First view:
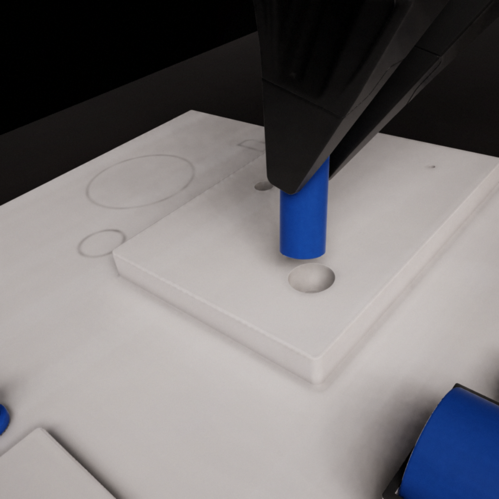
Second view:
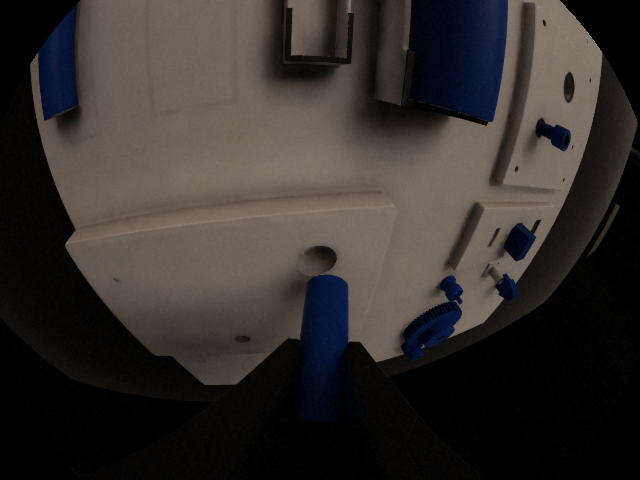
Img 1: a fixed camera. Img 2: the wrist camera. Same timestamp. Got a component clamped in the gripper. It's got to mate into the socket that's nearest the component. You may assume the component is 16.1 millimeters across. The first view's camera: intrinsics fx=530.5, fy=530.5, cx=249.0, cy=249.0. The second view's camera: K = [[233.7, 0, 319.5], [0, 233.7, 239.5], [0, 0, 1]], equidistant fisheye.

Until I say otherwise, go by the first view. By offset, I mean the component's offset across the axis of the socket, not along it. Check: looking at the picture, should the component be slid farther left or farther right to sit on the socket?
Farther right
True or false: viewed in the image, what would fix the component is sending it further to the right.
True
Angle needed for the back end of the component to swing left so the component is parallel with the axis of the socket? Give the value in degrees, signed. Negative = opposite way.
5.2
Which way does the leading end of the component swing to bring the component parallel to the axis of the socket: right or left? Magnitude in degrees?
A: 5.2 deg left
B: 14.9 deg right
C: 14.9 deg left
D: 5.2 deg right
D
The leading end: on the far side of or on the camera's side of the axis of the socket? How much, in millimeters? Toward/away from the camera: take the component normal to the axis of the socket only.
0.2 mm to the camera's side
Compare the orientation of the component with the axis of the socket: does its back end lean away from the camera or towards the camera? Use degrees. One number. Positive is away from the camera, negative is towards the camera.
15.6
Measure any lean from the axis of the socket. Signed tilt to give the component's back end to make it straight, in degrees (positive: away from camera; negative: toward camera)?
-15.6°
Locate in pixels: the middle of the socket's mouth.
[311, 277]
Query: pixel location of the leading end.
[302, 251]
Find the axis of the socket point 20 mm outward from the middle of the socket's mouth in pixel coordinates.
[308, 232]
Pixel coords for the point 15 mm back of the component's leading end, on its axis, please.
[303, 210]
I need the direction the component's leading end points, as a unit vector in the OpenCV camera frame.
[0.01, 0.94, 0.35]
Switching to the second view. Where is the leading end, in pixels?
[327, 286]
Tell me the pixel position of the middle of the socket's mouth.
[316, 261]
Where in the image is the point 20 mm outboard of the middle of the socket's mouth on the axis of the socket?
[328, 300]
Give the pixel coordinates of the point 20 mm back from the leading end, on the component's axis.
[324, 334]
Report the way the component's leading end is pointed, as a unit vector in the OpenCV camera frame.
[0.07, -0.70, 0.72]
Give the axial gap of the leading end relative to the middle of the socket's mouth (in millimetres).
12.1
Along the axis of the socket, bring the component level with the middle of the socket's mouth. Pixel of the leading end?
[320, 264]
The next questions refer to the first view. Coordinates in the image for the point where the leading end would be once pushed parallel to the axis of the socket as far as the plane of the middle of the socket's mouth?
[304, 278]
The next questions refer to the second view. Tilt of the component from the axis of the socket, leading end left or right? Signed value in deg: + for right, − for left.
16.3
